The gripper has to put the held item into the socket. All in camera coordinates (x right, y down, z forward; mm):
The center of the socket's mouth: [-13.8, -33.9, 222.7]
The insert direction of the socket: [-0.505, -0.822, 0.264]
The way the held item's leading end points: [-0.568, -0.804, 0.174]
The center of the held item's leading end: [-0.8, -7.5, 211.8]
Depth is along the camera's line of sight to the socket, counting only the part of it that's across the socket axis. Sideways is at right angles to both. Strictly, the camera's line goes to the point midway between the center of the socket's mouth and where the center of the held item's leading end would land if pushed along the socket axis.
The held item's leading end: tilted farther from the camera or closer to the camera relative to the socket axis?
Closer

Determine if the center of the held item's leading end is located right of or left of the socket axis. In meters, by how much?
0.0026 m left

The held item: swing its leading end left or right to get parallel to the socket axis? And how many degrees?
4° right

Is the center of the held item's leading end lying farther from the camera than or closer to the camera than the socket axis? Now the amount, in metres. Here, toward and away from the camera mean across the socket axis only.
0.0028 m closer
